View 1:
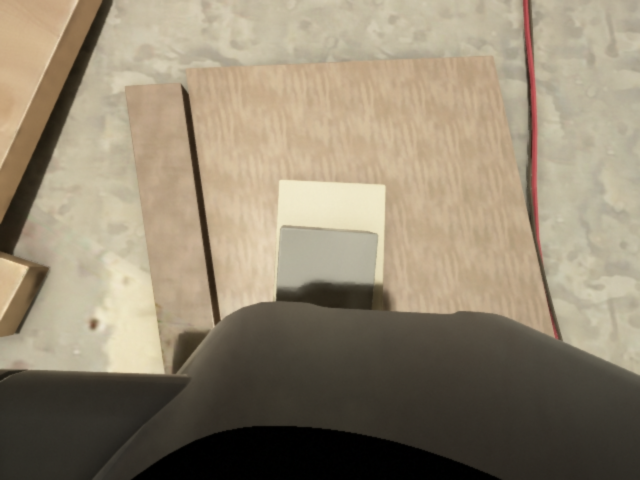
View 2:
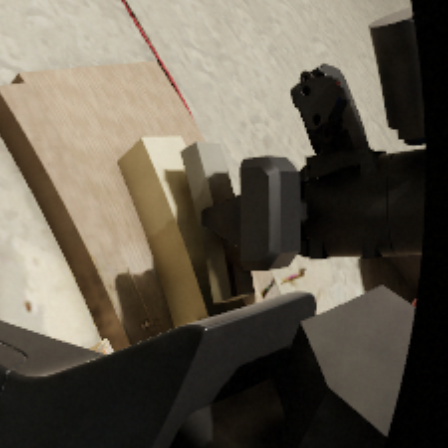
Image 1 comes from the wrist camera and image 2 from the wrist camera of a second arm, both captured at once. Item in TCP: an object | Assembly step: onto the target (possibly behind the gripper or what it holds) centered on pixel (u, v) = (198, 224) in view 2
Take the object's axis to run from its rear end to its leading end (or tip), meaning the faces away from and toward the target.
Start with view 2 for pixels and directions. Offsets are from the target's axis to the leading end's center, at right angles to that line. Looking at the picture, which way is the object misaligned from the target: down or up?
Down
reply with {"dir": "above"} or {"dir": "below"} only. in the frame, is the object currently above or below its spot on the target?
{"dir": "below"}
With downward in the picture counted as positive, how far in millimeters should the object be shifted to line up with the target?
-6.1 mm
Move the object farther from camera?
Yes
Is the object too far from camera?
No
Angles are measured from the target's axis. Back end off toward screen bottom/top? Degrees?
Toward screen bottom, 10°
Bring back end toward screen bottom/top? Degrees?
Toward screen top, 10°
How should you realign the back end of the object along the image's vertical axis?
Tilt it up
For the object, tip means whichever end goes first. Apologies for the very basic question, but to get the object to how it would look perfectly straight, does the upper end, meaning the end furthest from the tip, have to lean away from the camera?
No
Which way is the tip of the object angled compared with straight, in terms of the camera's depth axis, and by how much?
Toward the camera, 2°
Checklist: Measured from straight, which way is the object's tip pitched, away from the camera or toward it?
The tip is pitched 2° toward the camera.
